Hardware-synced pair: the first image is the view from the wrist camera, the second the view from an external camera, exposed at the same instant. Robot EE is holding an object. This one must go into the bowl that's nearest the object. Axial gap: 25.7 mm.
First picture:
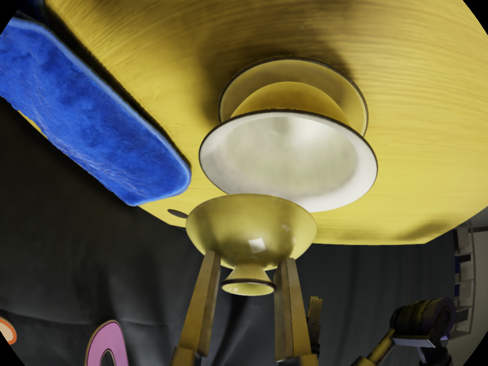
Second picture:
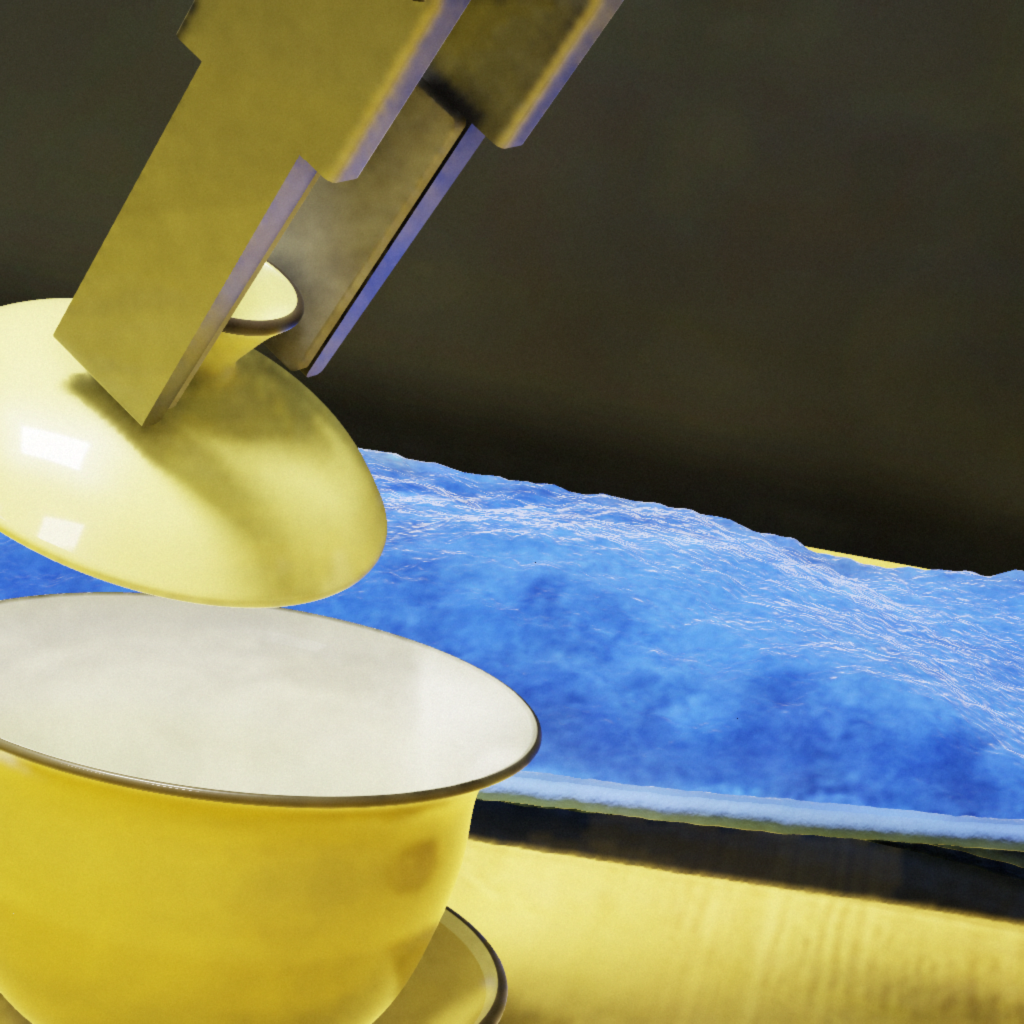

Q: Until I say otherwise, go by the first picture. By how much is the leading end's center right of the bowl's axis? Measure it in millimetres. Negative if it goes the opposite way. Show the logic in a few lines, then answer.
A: Leading end at [250, 236], bowl at [286, 180]
Gap along the axis ≈ 25.7 mm
Pushed straight in, it lands at [258, 196]
Its miss has a component of 25.3 px left
Scale that way ≈ 1.77 px/mm
Offset = 25.3 / 1.77 = 14.3 mm
=> -14.3
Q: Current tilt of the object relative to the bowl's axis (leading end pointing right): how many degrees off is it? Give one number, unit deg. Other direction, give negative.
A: -8
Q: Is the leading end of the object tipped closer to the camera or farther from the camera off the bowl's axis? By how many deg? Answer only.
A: 18 degrees farther
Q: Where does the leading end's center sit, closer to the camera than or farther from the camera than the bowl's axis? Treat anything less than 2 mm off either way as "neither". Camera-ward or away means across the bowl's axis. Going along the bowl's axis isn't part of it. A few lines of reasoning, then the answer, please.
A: The first picture: leading end at [250, 236], bowl at [286, 180]
The second picture: leading end at [143, 459], bowl at [226, 686]
Let g be the gap along the axis, d the offset away from the first picture's camera, and s the offset to the right in the first picture
s ≈ -14.3 mm
In the first picture it looks 34.3 mm out along the axis: 0.87 g + 0.49 d + 0.04 s = 34.3
In the second picture it looks -16.3 mm across the axis (right is positive): -0.89 d - 0.45 s = -16.3
Solving: g = 25.7 mm, d = 25.5 mm
=> Farther
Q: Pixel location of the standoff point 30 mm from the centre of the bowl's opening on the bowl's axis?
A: [279, 238]
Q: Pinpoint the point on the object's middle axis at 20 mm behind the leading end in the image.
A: [249, 268]
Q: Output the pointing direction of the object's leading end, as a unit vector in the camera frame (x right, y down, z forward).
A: [0.06, -0.70, 0.71]
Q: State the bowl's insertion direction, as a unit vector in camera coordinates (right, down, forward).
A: [0.19, -0.87, 0.45]
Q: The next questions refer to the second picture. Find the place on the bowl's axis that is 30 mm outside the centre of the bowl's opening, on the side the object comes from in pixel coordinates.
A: [253, 481]
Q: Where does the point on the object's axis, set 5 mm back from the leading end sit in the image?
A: [154, 431]
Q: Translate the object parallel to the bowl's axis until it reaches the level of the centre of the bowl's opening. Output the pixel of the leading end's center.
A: [123, 625]
